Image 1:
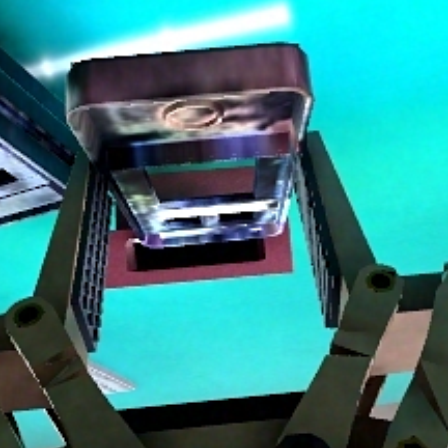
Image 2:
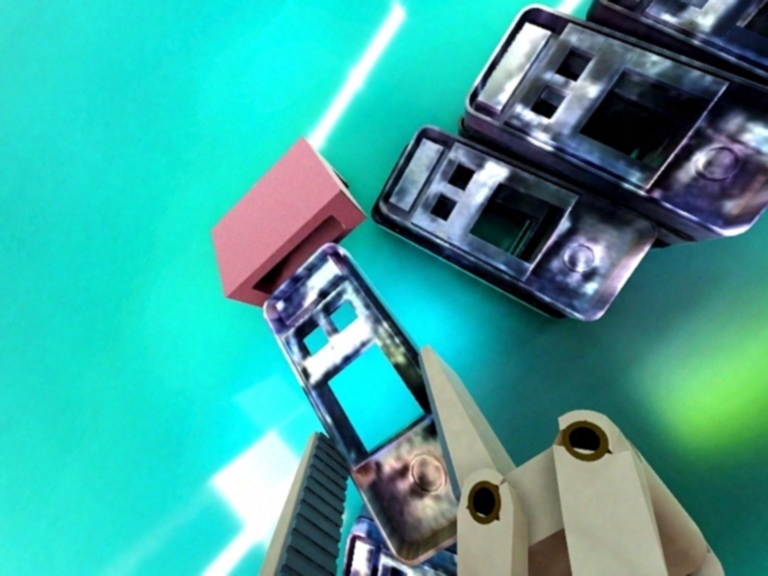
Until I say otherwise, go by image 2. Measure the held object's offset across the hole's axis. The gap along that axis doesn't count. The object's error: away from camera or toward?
Away from the camera.
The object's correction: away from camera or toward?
Toward the camera.
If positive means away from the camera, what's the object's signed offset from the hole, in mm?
+11.0 mm
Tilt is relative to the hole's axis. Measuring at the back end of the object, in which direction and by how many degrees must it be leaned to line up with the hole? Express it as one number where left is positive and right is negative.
+8°
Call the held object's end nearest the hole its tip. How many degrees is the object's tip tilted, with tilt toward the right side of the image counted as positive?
-8°
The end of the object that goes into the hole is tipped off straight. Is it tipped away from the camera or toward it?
toward
